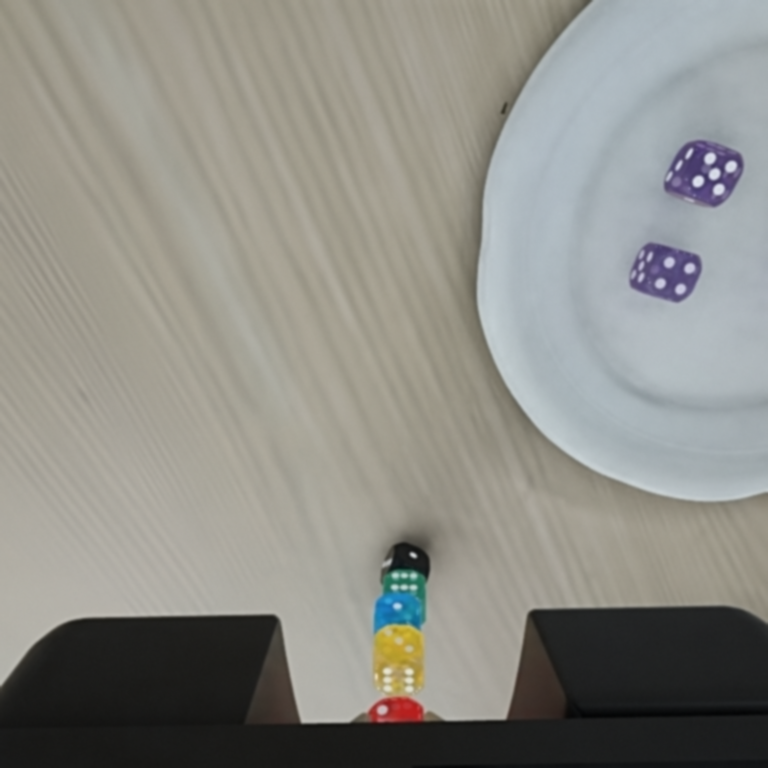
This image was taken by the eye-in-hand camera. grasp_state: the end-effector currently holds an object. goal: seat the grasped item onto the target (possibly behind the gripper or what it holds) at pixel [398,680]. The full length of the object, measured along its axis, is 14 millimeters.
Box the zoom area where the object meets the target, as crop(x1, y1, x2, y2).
crop(340, 620, 480, 760)
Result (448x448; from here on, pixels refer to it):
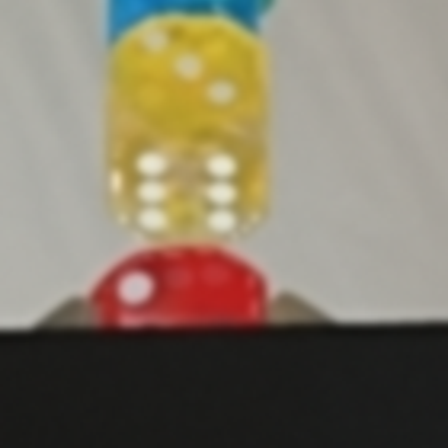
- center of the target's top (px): (187, 193)
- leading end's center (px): (182, 303)
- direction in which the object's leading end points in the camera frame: [0.00, -0.36, 0.93]
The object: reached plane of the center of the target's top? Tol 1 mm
no
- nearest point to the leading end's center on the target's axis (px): (184, 297)
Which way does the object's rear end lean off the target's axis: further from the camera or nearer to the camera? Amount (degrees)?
2 degrees further
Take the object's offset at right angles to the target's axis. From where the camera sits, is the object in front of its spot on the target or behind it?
behind
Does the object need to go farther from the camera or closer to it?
Closer to the camera, by 0.7 mm.
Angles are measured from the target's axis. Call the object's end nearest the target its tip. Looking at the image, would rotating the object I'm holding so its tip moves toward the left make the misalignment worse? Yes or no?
Yes
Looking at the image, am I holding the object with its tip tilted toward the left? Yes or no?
Yes
